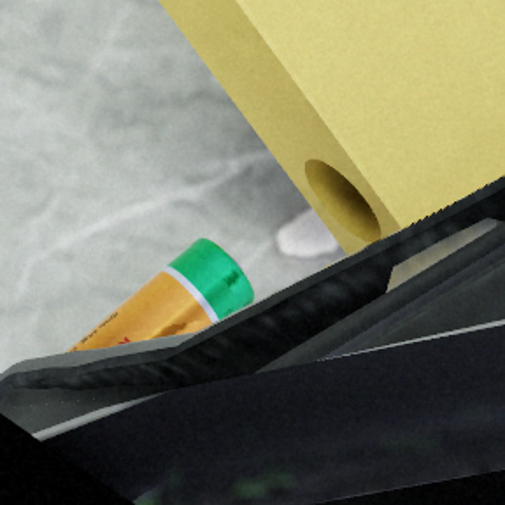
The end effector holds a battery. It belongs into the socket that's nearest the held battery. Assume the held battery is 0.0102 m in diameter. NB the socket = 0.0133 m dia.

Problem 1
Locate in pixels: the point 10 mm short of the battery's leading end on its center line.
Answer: (172, 316)
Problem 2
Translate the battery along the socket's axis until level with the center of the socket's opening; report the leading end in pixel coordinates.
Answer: (331, 176)
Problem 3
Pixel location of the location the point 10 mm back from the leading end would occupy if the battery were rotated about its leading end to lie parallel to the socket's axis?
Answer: (173, 316)
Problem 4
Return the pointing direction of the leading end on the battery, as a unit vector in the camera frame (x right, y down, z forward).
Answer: [0.74, -0.64, 0.20]
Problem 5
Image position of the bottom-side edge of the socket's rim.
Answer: (378, 241)
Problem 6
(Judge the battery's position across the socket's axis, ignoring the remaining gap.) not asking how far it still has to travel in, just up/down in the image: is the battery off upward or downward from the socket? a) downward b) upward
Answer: b
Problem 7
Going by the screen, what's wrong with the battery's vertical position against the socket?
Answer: It's high
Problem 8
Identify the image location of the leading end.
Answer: (234, 262)
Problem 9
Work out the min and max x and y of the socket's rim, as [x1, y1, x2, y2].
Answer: [304, 158, 381, 242]
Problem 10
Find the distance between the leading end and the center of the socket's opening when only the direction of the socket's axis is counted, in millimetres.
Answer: 16.3 mm
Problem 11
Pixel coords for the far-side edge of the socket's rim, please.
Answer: (329, 212)
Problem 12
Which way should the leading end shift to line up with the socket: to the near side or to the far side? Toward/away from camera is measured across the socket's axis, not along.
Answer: Far side
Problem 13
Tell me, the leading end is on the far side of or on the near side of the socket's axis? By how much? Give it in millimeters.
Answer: Near side, 3.1 mm
